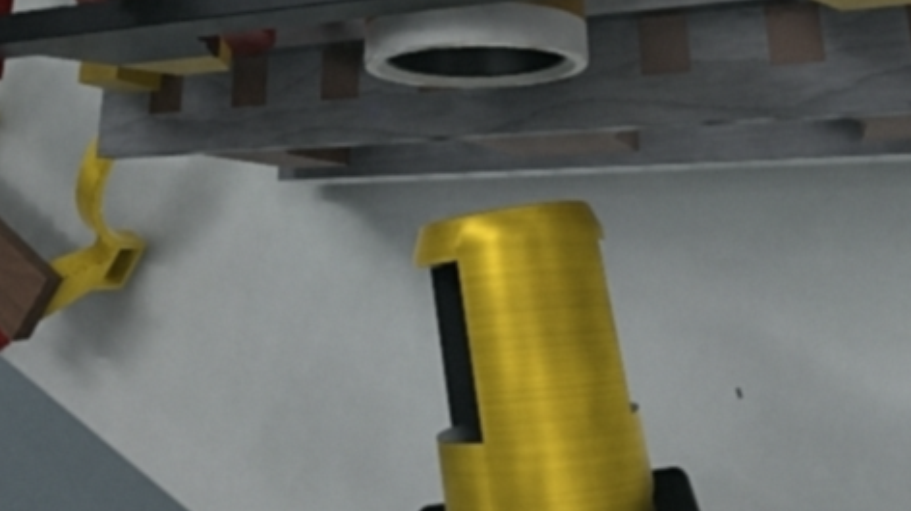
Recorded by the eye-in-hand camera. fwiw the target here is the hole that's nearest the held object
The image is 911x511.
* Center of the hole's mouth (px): (475,66)
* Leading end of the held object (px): (503,215)
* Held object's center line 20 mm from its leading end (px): (524,341)
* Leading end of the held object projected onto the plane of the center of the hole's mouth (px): (498,60)
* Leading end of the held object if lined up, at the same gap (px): (478,216)
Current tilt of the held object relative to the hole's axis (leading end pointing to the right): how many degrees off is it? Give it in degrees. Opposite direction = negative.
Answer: -8
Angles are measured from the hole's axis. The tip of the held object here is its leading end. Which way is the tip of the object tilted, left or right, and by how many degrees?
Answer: Left, 8 degrees
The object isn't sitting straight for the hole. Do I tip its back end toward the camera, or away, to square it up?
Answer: Away
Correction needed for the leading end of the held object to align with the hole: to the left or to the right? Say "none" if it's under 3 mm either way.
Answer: Left
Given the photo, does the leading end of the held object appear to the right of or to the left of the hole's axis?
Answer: Right
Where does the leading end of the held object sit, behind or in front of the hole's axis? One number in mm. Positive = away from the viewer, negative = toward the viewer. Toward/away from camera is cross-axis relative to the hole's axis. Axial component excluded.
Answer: -5.4
